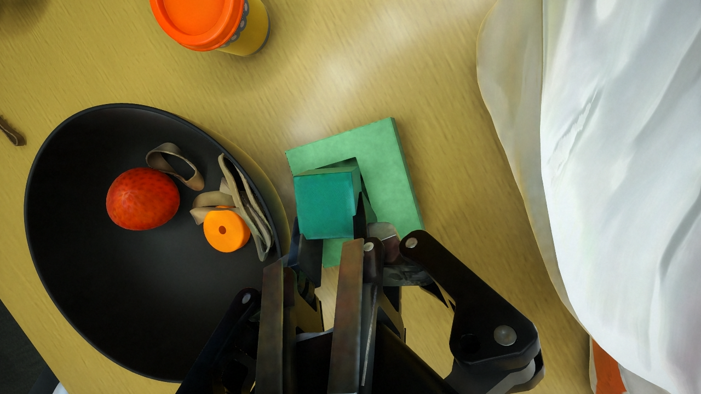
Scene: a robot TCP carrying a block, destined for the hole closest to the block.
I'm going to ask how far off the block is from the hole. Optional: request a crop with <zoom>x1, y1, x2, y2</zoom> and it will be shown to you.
<zoom>260, 90, 410, 240</zoom>
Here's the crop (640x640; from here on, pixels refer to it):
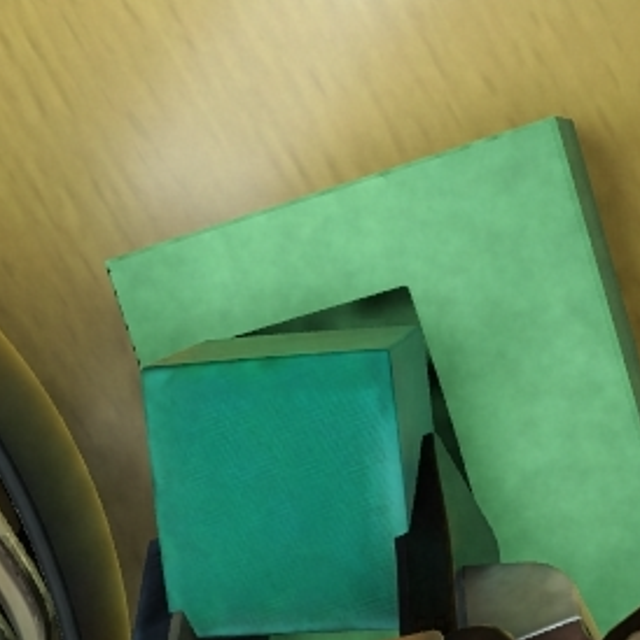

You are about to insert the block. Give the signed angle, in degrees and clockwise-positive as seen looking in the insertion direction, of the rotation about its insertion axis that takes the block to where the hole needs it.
-11.7°

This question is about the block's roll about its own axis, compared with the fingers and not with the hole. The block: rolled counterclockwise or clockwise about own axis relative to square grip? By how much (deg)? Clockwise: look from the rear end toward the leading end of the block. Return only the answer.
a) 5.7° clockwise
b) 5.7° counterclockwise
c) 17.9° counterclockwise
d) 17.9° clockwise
d

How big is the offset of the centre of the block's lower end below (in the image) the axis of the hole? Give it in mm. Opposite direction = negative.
0.5

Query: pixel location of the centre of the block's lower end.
[324, 457]

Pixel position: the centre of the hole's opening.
[334, 443]

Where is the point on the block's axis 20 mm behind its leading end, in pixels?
[283, 493]

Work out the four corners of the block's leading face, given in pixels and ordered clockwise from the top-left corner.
[201, 339], [424, 322], [448, 574], [231, 581]

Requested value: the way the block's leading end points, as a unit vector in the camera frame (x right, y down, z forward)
[0.21, -0.22, 0.95]

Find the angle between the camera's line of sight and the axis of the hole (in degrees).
18.3°

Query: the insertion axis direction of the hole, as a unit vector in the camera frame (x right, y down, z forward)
[0.20, -0.21, 0.96]

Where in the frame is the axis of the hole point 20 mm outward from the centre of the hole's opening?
[296, 476]

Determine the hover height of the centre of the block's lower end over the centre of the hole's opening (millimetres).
6.4 mm

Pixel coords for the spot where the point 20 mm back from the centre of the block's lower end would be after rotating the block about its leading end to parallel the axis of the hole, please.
[284, 492]

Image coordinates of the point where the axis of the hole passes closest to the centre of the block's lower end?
[323, 453]

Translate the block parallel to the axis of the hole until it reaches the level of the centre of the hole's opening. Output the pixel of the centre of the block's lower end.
[336, 447]

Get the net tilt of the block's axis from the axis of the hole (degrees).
0.3°

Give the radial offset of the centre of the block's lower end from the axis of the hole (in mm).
0.6 mm
